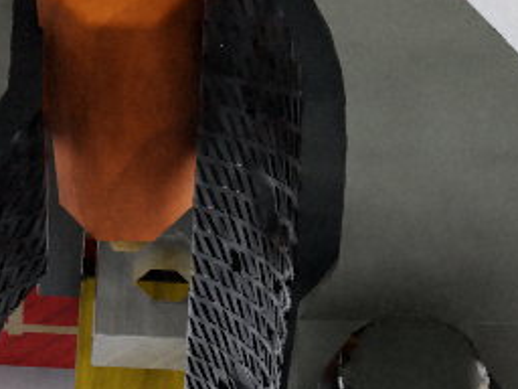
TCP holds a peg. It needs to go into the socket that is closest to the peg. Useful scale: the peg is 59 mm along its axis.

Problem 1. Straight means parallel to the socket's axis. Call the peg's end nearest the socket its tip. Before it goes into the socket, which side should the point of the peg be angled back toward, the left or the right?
It should be angled back toward the left.
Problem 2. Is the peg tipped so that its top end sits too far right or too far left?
left
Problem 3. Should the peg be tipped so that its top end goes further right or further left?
right
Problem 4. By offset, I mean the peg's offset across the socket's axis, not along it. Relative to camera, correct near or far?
Far
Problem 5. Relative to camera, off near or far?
Near
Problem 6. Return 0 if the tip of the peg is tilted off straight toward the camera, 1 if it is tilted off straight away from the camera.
1
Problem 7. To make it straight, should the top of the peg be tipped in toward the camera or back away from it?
It should be tipped 12.7 degrees back away from the camera.
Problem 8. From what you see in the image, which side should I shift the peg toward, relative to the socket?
The right
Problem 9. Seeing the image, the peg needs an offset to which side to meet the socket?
The right
